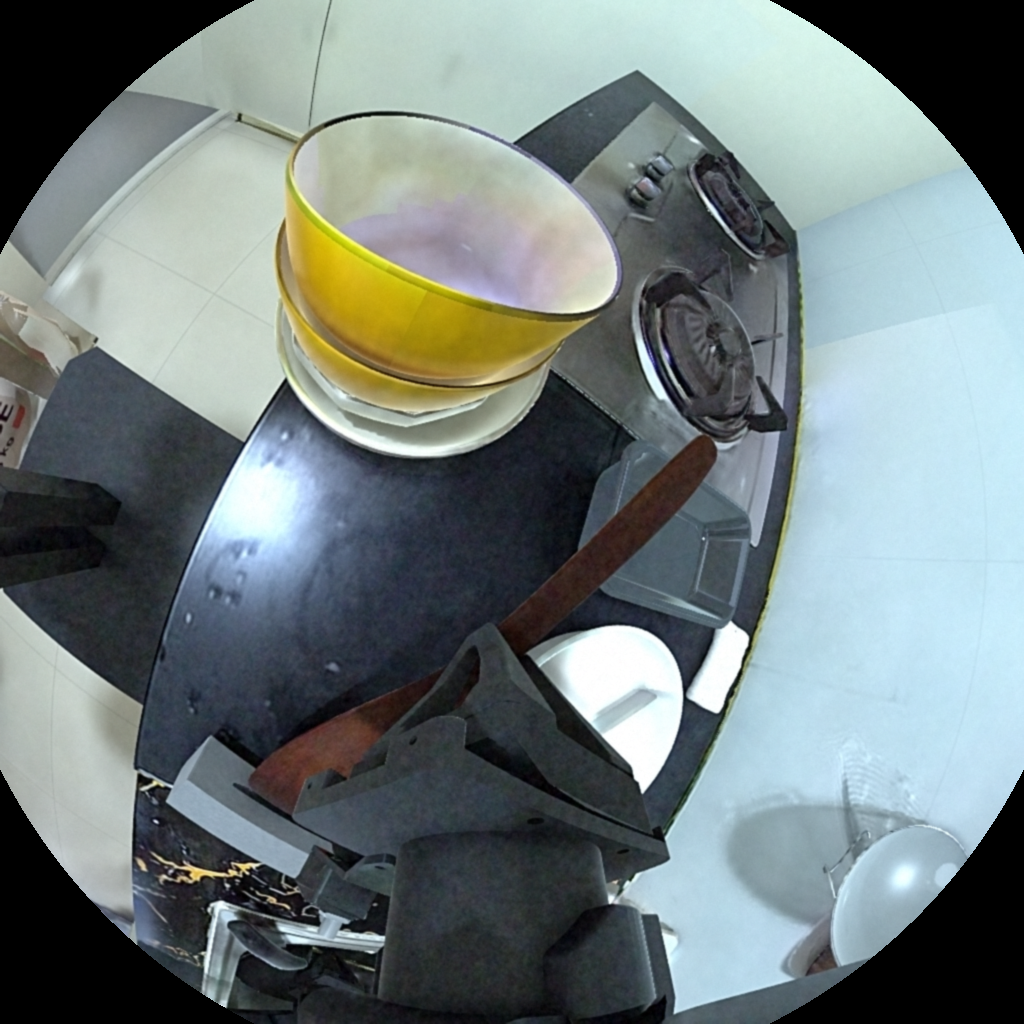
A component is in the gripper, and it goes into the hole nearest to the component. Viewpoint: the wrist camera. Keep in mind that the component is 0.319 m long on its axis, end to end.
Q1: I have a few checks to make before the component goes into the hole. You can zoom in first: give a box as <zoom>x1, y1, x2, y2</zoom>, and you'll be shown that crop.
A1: <zoom>80, 430, 630, 980</zoom>
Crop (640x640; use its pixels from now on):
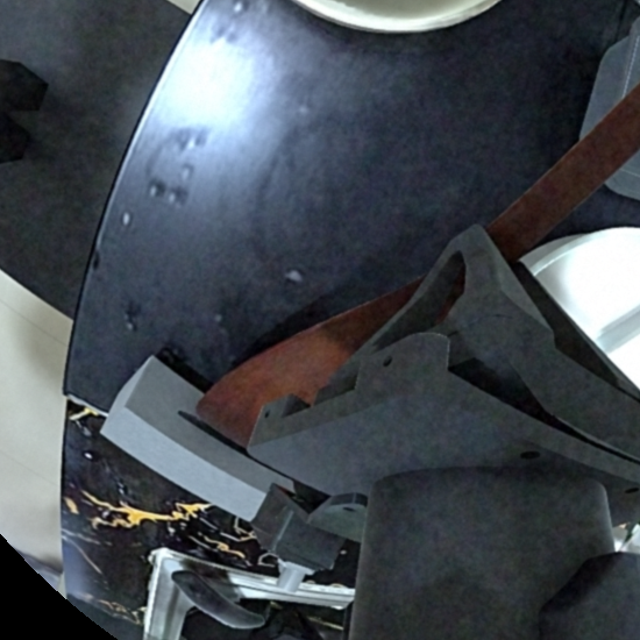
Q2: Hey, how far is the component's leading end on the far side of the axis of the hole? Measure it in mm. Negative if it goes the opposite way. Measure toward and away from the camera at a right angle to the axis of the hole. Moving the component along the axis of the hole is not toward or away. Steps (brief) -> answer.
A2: Leading end at (244, 447), hole at (238, 445)
Gap along the axis ≈ 8.6 mm
Pushed straight in, it lands at (236, 451)
Its miss has a component of 5.3 px to the near side
Scale that way ≈ 1.28 px/mm
Offset = 5.3 / 1.28 = 4.1 mm
Answer: -4.1
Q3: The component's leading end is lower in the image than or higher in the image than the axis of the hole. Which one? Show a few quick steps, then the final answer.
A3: Leading end at (244, 447), hole at (238, 445)
Gap along the axis ≈ 8.6 mm
Pushed straight in, it lands at (236, 451)
Its miss has a component of 4.5 px toward the bottom of the picture
Scale that way ≈ 1.84 px/mm
Offset = 4.5 / 1.84 = 2.4 mm
Answer: Lower
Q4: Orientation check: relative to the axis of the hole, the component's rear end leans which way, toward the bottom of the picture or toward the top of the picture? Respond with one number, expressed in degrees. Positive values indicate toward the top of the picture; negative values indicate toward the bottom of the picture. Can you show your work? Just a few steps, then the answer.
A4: Leading end at (244, 447)
50 mm back along its center line: (293, 413)
If it were straight, that would be at (294, 414)
The difference has a component of 1.5 px toward the top of the picture
At about 2.1 px/mm, that's 1.5 / 2.1 = 0.7 mm
Its rear end leans asin(0.7 / 50) = 1° that way, so its leading end points toward the bottom of the picture
Answer: +1
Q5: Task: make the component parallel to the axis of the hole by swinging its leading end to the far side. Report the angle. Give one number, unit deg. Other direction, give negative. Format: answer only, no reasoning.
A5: 0
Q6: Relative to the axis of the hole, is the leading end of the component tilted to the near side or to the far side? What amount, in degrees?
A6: 0 deg
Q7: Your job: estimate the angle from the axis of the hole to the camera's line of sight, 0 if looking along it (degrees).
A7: 38
